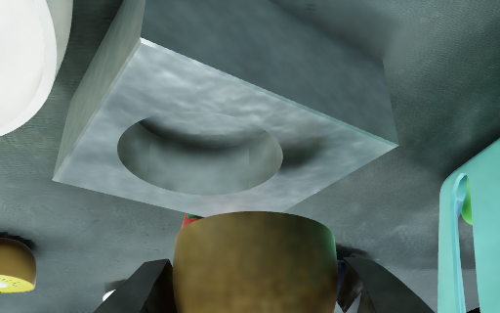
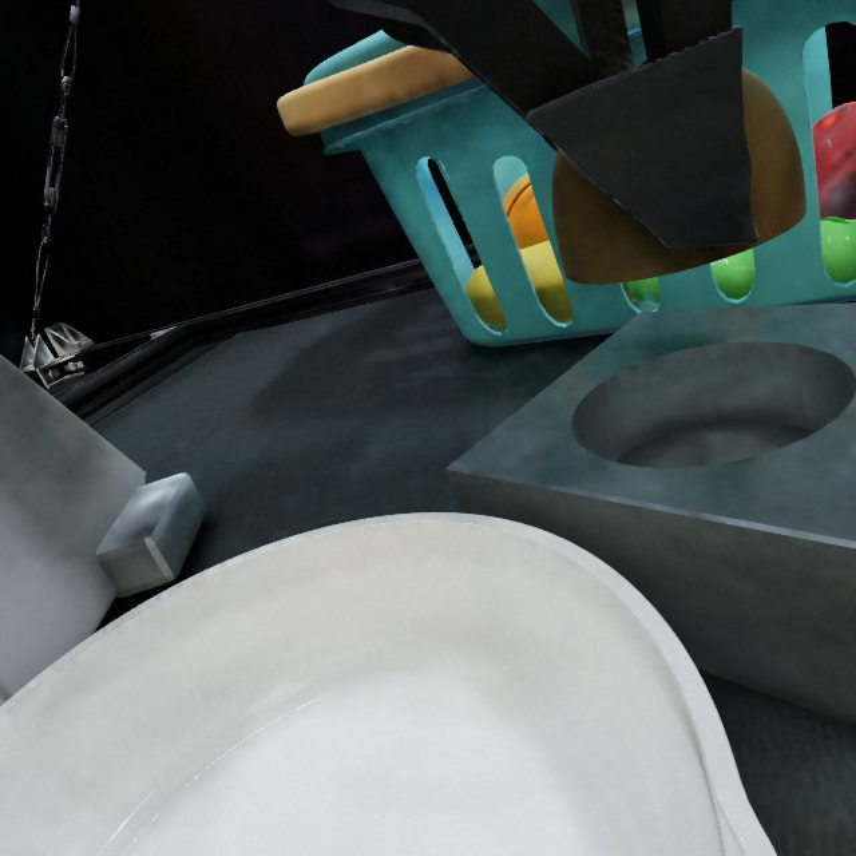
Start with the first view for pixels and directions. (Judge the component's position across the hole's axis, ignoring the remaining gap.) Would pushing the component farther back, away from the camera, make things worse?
Yes
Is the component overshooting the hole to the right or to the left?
right
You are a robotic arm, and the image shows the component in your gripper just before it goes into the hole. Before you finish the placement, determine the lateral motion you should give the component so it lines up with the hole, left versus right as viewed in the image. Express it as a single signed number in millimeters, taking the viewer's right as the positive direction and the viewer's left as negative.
-17 mm
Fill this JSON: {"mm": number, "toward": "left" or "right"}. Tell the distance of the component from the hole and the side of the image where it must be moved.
{"mm": 17, "toward": "left"}
